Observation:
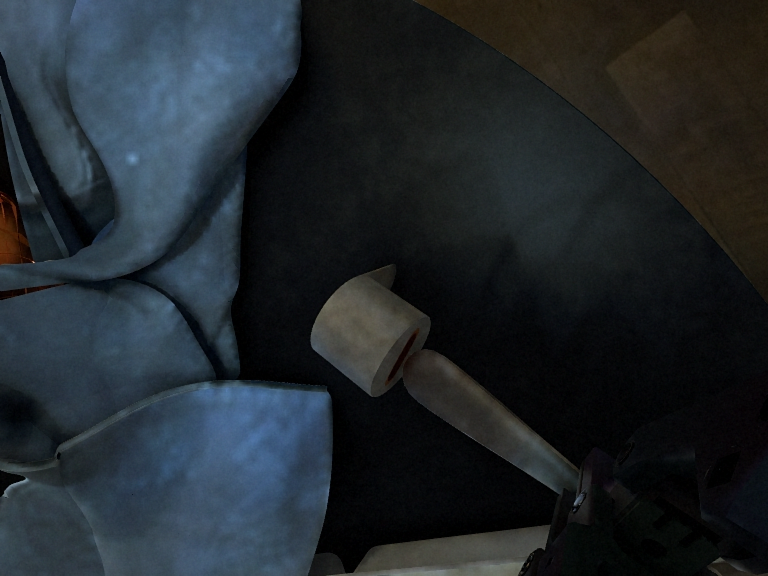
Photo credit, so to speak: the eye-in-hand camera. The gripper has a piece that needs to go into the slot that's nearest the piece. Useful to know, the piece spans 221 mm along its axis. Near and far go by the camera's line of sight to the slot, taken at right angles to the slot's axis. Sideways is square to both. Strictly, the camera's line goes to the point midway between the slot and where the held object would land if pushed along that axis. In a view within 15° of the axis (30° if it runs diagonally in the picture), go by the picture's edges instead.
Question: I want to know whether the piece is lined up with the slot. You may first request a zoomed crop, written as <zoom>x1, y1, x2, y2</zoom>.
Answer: <zoom>340, 270, 570, 500</zoom>
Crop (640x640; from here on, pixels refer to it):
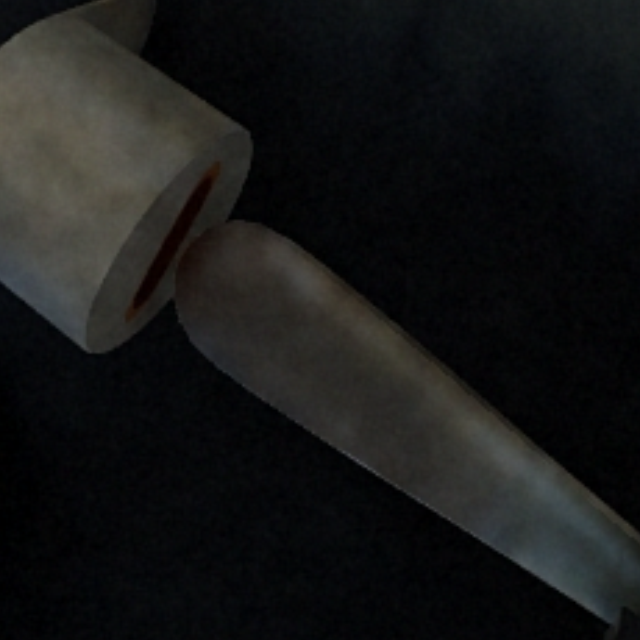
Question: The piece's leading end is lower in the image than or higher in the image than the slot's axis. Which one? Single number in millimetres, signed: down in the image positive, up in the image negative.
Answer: +0.1
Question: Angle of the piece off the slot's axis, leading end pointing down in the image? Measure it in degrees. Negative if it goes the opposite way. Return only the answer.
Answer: 0
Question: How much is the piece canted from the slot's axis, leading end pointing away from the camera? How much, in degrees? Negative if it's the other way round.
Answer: +1
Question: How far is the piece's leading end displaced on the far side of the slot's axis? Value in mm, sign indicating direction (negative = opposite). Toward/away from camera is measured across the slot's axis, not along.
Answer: +5.2
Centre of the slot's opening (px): (172, 243)
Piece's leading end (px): (183, 251)
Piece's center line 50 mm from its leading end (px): (498, 487)
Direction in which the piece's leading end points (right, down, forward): [-0.76, -0.52, 0.40]
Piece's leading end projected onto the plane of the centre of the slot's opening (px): (180, 249)
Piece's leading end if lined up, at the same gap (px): (175, 245)
